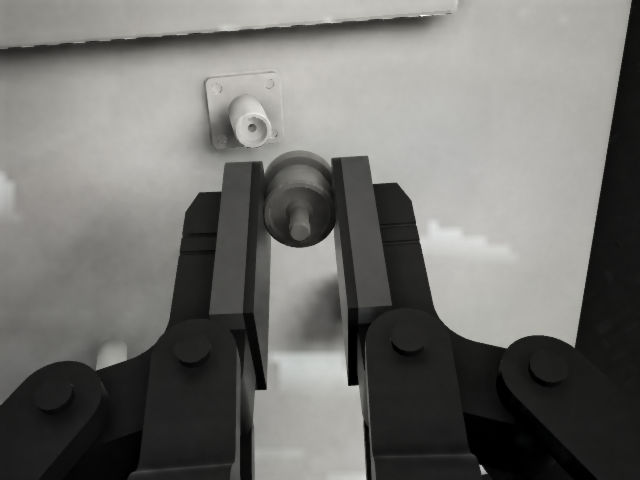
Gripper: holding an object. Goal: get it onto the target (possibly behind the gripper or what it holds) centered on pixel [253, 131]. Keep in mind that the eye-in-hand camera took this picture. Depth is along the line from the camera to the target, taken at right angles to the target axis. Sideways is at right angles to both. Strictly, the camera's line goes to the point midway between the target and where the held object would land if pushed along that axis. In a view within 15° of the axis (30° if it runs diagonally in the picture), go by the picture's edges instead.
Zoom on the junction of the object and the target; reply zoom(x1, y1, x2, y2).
zoom(190, 60, 370, 240)
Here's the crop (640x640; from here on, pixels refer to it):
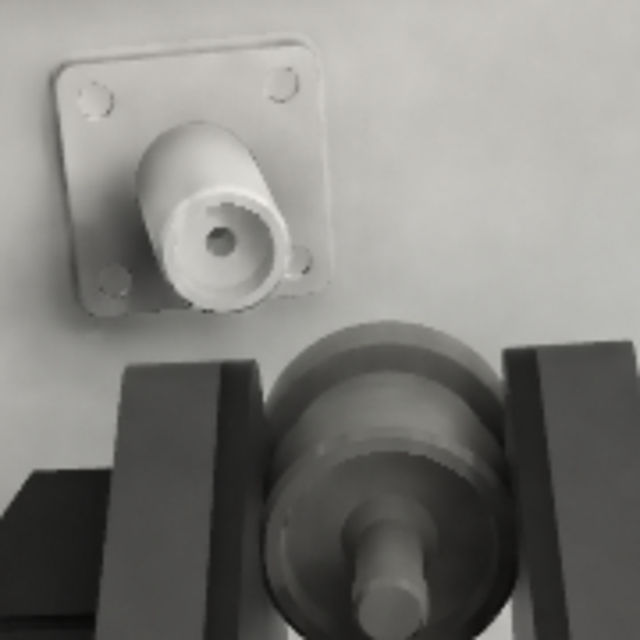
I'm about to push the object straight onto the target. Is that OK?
Not yet. Swing the object's back end 9.5 degrees right and 4.2 degrees away from the camera, pivoting on its leading end. Shift the object 4.2 mm left and 7.1 mm towards the camera. Then guide it straight on.
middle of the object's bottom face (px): (388, 442)
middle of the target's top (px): (225, 252)
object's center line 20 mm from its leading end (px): (389, 595)
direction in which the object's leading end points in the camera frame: [-0.03, -0.45, 0.89]
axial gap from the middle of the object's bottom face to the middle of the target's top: 20.1 mm
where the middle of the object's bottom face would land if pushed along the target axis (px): (331, 323)
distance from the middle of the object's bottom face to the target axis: 8.3 mm
